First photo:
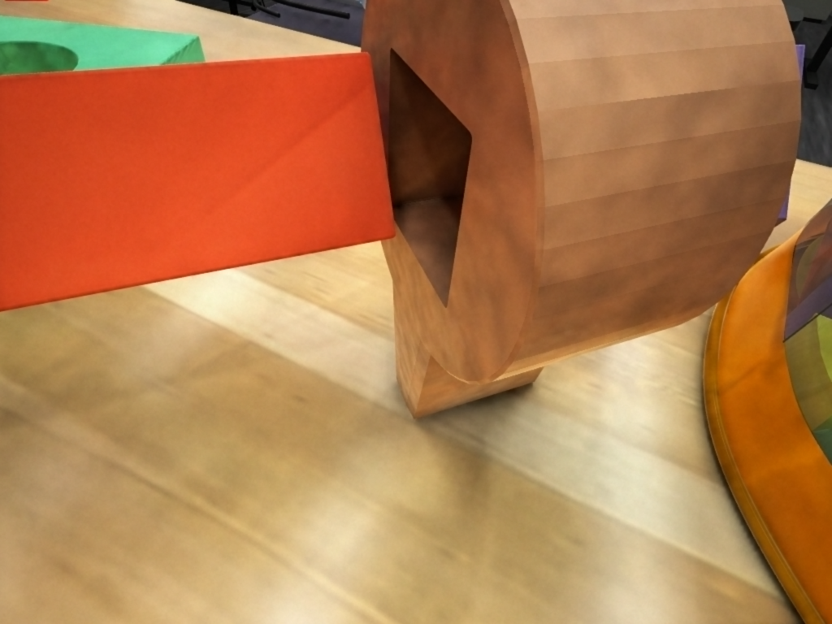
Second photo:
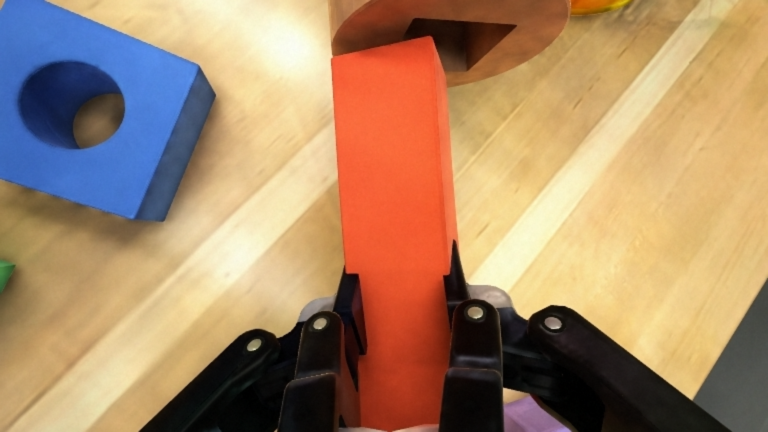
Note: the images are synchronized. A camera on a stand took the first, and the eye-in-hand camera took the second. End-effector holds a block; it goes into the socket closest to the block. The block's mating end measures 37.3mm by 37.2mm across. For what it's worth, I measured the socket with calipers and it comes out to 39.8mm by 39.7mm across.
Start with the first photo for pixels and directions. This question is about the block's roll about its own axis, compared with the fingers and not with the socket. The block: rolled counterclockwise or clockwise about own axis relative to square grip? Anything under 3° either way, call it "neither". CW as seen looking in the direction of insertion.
counterclockwise
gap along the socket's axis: 5.8 mm
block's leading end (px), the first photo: x=364, y=154
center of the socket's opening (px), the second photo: x=444, y=49
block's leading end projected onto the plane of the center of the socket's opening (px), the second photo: x=391, y=52
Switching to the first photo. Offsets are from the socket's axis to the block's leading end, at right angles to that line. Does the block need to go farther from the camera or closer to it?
Closer to the camera, by 19.8 mm.
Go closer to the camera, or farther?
Closer.
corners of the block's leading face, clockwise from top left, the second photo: x=329, y=56, x=432, y=33, x=445, y=75, x=364, y=90
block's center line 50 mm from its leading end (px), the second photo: x=402, y=194
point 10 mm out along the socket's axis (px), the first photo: x=373, y=188
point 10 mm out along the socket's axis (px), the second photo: x=447, y=74
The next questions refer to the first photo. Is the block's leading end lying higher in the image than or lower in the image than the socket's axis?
higher
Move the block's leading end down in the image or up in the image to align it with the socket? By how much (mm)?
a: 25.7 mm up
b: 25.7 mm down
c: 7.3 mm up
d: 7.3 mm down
d
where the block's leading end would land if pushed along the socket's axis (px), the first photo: x=387, y=151
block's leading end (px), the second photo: x=392, y=66
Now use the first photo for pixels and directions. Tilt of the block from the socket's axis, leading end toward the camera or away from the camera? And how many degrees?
0°
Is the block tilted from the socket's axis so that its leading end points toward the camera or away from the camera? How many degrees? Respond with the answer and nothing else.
0°
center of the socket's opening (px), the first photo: x=418, y=181
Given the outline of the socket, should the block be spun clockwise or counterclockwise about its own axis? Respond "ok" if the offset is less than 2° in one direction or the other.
clockwise
